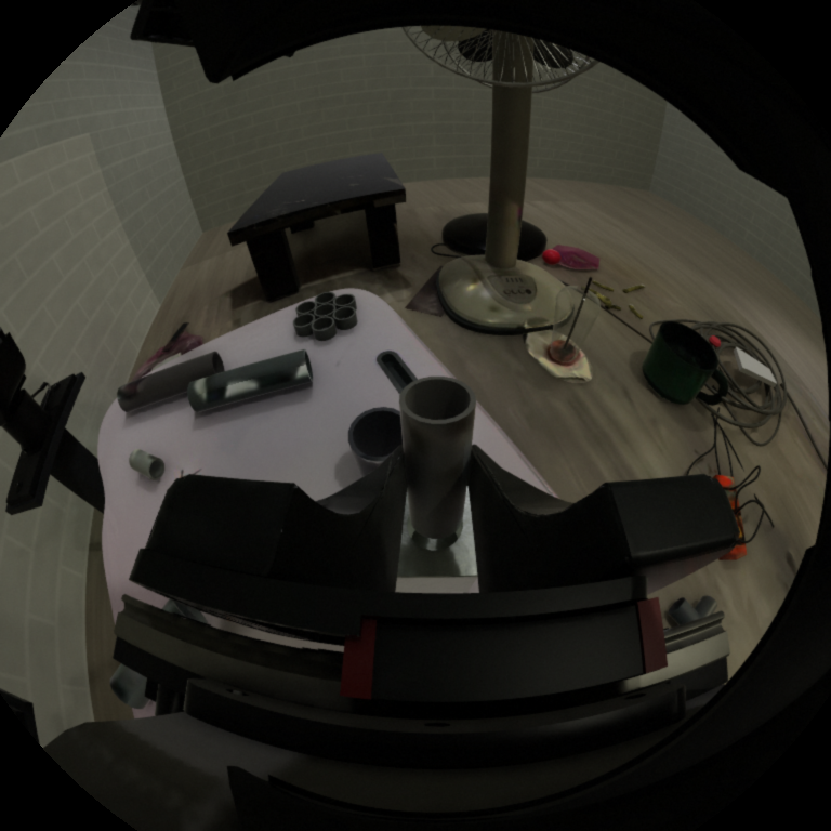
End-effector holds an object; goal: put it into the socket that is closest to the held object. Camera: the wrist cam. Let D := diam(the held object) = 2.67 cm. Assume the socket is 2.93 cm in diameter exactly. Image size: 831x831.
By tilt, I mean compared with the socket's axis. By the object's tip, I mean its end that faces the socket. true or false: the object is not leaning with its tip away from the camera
true
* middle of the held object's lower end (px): [436, 515]
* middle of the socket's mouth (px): [435, 523]
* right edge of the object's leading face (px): [462, 516]
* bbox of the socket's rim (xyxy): [407, 498, 462, 550]
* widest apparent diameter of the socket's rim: 56 px
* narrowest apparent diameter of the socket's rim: 52 px
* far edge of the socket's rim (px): [435, 498]
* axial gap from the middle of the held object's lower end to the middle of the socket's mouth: 7.5 mm
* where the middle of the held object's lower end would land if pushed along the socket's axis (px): [436, 520]
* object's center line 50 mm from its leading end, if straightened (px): [437, 469]
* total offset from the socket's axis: 1.7 mm
